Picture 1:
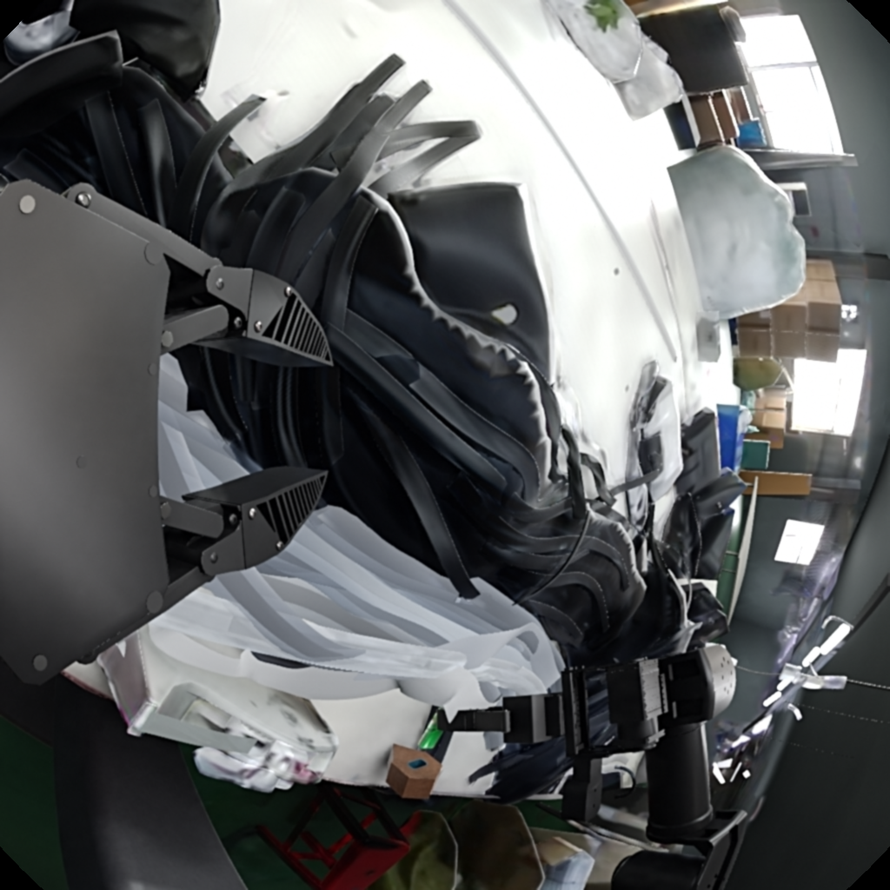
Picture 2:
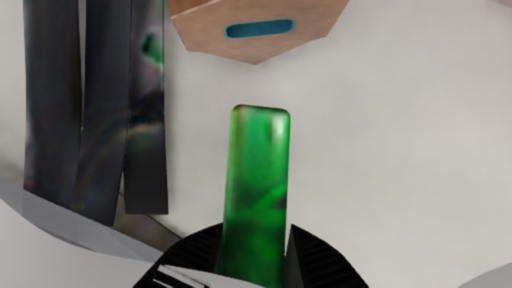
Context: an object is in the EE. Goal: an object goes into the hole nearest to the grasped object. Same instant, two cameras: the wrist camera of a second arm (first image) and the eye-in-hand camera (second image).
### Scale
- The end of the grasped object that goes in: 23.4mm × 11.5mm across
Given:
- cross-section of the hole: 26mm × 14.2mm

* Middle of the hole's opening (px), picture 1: [417, 763]
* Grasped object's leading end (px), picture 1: [424, 747]
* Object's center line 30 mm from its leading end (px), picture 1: [434, 730]
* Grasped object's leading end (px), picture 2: [261, 107]
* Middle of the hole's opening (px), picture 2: [259, 29]
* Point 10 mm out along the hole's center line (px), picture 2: [262, 54]
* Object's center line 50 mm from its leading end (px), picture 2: [251, 240]
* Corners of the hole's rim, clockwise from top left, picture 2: [225, 25], [295, 18], [290, 32], [227, 38]
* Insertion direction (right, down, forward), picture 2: [-0.12, -0.99, 0.05]
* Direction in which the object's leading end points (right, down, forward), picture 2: [0.07, -0.99, 0.14]
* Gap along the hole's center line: 30.7 mm
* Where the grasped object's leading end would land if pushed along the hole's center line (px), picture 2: [251, 29]
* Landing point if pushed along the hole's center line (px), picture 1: [419, 763]

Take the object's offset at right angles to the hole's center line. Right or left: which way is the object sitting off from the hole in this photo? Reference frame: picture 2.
left

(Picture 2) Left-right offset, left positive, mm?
3.1 mm

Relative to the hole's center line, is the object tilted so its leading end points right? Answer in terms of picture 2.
Yes

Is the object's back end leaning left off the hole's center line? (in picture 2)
Yes

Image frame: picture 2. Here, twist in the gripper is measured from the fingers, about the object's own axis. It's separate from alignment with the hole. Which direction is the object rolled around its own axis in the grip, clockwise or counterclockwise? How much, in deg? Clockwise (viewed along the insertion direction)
Clockwise, 7°

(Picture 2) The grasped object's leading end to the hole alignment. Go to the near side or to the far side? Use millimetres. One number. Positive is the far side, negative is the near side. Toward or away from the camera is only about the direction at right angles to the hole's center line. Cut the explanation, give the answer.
0.1

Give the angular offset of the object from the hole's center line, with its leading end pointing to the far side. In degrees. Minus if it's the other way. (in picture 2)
6

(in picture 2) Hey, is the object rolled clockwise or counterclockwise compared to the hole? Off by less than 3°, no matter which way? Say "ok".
Clockwise
